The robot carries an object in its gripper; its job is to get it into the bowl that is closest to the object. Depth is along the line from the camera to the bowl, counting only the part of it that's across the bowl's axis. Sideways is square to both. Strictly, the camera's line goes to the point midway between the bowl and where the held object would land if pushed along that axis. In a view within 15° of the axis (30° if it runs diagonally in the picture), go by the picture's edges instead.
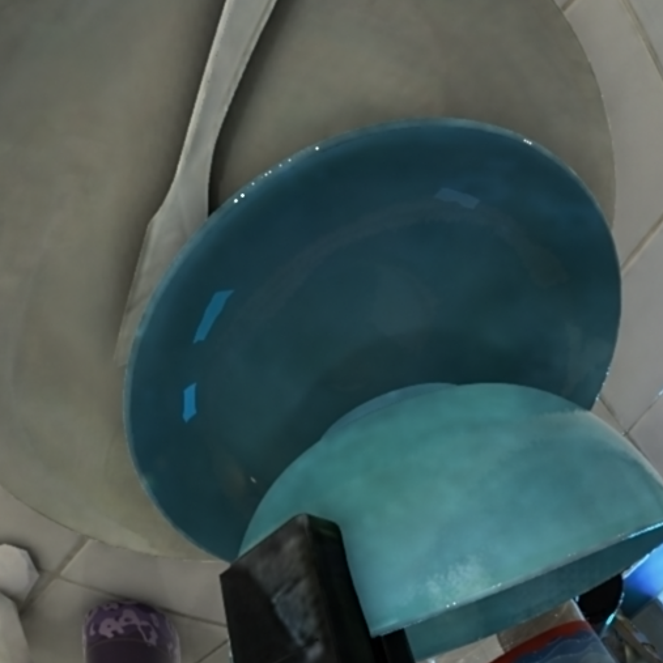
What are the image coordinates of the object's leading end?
(397,432)
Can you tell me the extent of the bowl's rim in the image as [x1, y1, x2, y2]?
[132, 128, 616, 573]
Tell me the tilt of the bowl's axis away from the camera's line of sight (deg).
46°
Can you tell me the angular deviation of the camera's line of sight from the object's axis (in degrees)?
63°
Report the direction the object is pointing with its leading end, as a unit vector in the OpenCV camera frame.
[-0.22, -0.73, 0.65]
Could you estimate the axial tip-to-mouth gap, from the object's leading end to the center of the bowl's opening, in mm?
7.1 mm
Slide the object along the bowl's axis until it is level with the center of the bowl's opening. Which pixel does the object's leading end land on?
(386,415)
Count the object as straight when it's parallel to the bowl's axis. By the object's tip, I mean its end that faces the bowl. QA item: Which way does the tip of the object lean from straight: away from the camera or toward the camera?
The tip leans 14° toward the camera.
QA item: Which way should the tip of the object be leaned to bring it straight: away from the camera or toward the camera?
The tip should be leaned 14° away from the camera.
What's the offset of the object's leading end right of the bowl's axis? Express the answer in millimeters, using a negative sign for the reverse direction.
-7.2
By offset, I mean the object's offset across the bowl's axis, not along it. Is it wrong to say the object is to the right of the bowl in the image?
Yes
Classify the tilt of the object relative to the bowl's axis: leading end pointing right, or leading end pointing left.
Right
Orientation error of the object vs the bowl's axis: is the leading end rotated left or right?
Right
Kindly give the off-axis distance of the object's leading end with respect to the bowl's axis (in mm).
7.4 mm
